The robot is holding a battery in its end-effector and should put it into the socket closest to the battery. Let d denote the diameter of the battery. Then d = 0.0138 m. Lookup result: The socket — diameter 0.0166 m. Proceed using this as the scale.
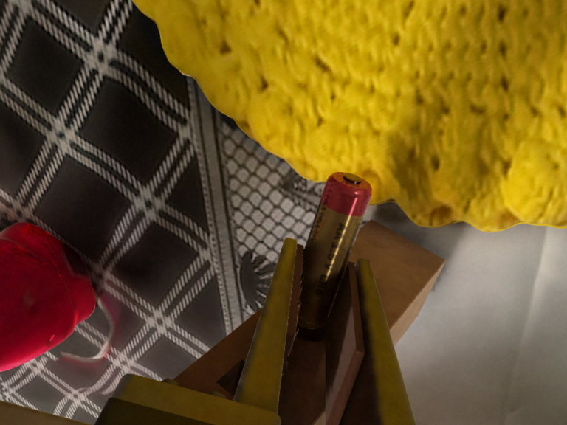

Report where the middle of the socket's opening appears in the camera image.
(308, 322)

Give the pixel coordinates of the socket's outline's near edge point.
(302, 339)

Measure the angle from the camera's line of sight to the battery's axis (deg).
57°

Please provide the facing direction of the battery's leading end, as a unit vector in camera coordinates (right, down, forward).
[-0.26, 0.88, 0.40]

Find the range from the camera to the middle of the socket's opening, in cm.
18.4 cm

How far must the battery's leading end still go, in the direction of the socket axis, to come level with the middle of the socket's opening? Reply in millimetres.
4.4 mm

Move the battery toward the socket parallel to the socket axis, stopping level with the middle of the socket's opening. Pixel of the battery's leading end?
(301, 326)

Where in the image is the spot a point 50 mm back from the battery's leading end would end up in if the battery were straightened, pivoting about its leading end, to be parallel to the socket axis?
(350, 187)

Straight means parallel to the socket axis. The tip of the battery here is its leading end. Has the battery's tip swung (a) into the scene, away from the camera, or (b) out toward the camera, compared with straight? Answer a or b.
b

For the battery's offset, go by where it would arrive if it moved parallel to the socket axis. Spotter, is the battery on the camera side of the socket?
Yes

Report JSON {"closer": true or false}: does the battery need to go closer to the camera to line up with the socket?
{"closer": false}

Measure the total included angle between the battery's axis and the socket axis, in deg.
9°
